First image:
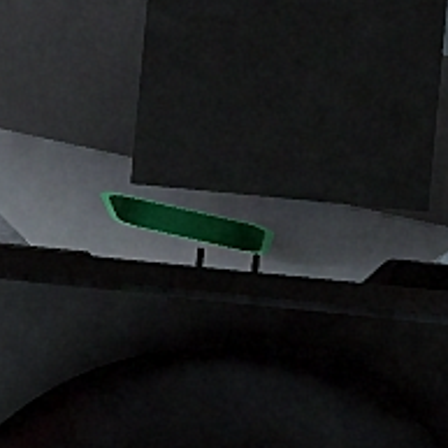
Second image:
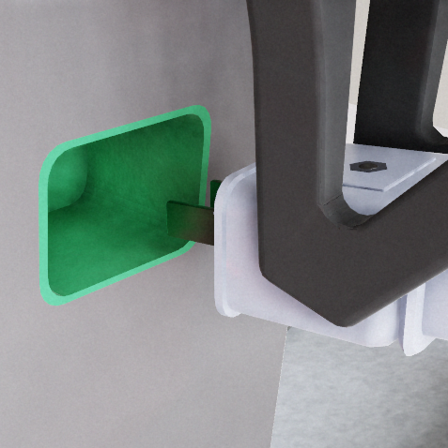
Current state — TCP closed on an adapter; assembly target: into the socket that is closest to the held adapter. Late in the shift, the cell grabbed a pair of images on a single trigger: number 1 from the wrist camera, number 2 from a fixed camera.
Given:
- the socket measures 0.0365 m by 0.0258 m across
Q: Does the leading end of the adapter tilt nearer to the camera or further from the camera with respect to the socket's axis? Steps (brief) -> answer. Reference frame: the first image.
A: If it were straight, the adapter would be seen about 77° from end-on
It's seen about 71° from end-on
Its rear end leans 77 - 71 = 6° nearer to the camera, so its leading end points further from the camera
=> further

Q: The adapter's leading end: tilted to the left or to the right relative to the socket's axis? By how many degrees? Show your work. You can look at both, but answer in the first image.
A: Leading end at (228, 254)
10 mm back along its center line: (223, 295)
If it were straight, that would be at (219, 295)
The difference has a component of 4.6 px to the right
At about 4.35 px/mm, that's 4.6 / 4.35 = 1.1 mm
Its rear end leans asin(1.1 / 10) = 6° that way, so its leading end points to the left
=> 6° left

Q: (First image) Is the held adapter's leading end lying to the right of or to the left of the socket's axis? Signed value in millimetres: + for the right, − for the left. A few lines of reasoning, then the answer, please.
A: Leading end at (228, 254), socket at (187, 225)
Gap along the axis ≈ 4.2 mm
Pushed straight in, it lands at (232, 237)
Its miss has a component of 46.7 px to the right
Scale that way ≈ 4.24 px/mm
Offset = 46.7 / 4.24 = 11.0 mm
=> 11.0

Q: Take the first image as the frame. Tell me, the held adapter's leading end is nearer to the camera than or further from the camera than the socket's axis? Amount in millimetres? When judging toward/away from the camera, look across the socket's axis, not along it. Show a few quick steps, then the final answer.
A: The first image: leading end at (228, 254), socket at (187, 225)
The second image: leading end at (190, 206), socket at (129, 203)
Let g be the gap along the axis, d the offset away from the first image's camera, and s the offset to the right in the first image
s ≈ 11.0 mm
In the first image it looks 4.4 mm out along the axis: 0.97 g + 0.24 d - 0.01 s = 4.4
In the second image it looks -3.3 mm across the axis (down is positive): 0.9 d - 0.43 s = -3.3
Solving: g = 4.3 mm, d = 1.6 mm
=> 1.6 mm further

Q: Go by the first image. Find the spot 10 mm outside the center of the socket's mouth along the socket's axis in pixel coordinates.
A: (177, 265)

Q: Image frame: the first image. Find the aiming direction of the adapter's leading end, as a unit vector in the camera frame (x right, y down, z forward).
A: [0.13, -0.91, 0.40]

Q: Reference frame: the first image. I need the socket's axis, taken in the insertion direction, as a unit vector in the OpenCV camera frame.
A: [0.24, -0.92, 0.30]

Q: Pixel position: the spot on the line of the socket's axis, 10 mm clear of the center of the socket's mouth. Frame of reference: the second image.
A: (174, 220)

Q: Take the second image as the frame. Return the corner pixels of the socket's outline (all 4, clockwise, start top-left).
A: (47, 154), (206, 108), (195, 242), (47, 304)

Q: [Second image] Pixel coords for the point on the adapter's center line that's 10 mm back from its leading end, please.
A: (241, 216)

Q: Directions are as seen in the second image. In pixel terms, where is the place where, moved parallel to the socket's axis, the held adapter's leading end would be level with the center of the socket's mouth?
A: (172, 200)
